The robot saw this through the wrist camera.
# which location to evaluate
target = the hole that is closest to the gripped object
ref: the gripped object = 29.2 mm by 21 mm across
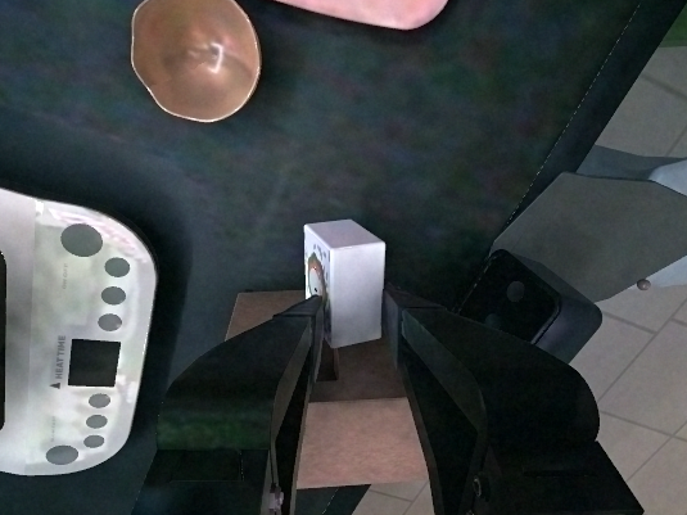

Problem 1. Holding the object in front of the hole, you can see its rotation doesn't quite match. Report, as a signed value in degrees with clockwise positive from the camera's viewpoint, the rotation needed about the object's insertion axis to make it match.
+17 degrees
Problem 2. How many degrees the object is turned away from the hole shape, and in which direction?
17° counterclockwise
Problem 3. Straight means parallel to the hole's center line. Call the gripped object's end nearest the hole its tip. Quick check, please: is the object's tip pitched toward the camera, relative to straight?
Yes
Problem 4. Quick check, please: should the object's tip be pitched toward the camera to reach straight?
No
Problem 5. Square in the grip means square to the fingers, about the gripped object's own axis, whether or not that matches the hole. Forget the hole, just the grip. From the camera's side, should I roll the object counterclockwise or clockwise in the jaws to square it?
clockwise
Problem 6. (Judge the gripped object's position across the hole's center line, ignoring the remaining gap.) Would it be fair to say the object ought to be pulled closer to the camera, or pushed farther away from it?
pulled
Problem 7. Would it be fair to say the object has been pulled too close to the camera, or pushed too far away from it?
pushed
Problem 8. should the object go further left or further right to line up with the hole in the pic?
further left
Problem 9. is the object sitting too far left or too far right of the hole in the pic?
too far right
